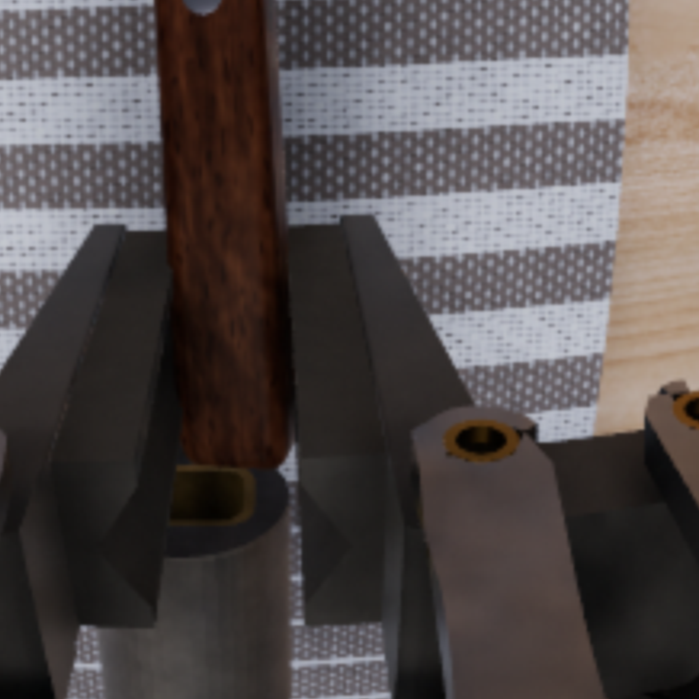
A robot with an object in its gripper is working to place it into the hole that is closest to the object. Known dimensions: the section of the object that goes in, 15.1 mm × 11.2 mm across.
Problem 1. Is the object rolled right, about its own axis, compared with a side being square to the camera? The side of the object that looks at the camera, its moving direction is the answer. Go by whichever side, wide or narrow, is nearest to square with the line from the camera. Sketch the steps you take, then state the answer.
Across its leading end, its midline runs from (191, 456) to (289, 462)
Square to the camera, that would run from (189, 462) to (290, 456)
So it's rolled about 16° left
Answer: No
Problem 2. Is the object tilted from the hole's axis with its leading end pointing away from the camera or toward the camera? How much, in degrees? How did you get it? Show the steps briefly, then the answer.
If it were straight, the object would be seen about 56° from end-on
It's seen about 64° from end-on
Its back end leans 64 - 56 = 8° away from the camera, so its leading end points toward the camera
Answer: Toward, 8 deg
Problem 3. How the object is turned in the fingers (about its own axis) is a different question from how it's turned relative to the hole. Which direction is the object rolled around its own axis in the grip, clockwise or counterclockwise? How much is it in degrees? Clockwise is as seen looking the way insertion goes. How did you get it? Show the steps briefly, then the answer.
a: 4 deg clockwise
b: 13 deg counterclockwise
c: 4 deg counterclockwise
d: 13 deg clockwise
Across its leading end, its midline runs from (191, 456) to (289, 462)
Square in the fingers, that would run from (189, 461) to (290, 457)
So it's rolled about 13° clockwise
Answer: d
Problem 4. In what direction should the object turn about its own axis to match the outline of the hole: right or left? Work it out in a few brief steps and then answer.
Across its leading end, its midline runs from (191, 456) to (289, 462)
Matched to the hole, that would run from (189, 461) to (290, 457)
So it's rolled about 14° left
Answer: Right
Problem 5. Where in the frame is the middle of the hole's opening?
(185, 494)
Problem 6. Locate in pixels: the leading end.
(239, 459)
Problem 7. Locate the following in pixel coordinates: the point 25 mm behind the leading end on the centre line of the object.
(230, 285)
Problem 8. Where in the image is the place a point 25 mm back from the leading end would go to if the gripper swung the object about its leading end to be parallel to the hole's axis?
(234, 294)
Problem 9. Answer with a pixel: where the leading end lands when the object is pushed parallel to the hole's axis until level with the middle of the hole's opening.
(240, 492)
